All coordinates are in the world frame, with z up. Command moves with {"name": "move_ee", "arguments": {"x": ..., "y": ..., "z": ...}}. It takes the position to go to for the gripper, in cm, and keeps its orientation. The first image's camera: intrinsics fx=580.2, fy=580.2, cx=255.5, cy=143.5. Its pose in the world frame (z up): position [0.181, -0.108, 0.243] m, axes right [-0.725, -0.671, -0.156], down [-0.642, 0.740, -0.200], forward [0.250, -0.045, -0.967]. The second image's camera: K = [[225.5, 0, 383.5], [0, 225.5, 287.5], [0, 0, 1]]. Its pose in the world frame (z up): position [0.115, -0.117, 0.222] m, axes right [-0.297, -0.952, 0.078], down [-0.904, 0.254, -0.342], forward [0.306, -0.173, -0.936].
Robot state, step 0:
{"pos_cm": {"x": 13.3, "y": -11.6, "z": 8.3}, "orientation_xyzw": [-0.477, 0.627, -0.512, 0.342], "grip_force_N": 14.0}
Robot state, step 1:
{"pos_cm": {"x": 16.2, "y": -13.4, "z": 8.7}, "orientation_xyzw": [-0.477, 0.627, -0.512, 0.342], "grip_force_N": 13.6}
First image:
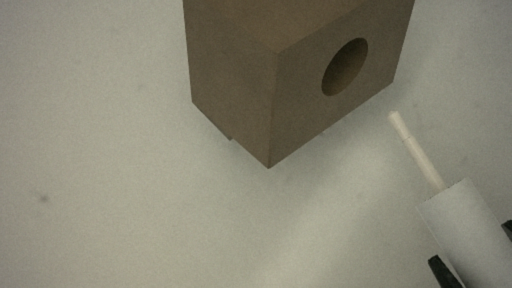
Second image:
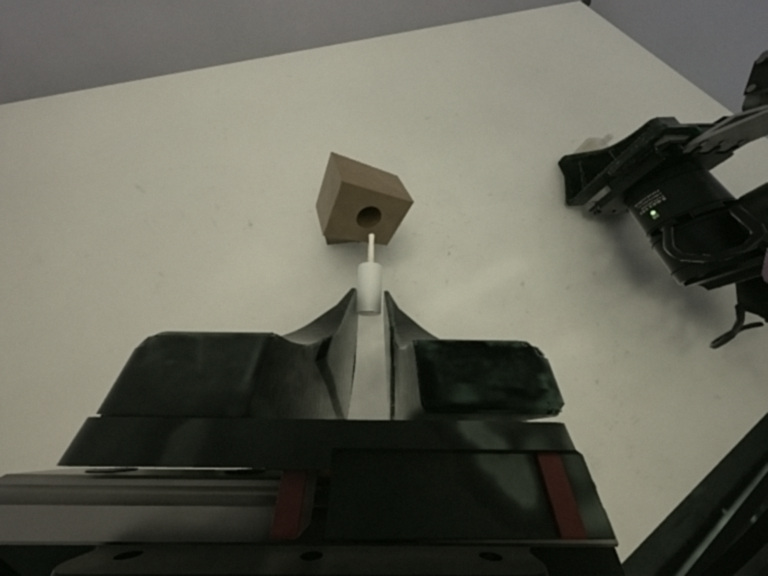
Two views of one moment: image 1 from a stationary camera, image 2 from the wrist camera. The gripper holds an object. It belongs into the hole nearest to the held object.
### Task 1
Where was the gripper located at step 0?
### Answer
{"x": 13.3, "y": -11.6, "z": 8.3}
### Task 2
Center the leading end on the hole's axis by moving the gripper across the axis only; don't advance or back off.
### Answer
{"name": "move_ee", "arguments": {"x": 16.1, "y": -13.8, "z": 8.4}}
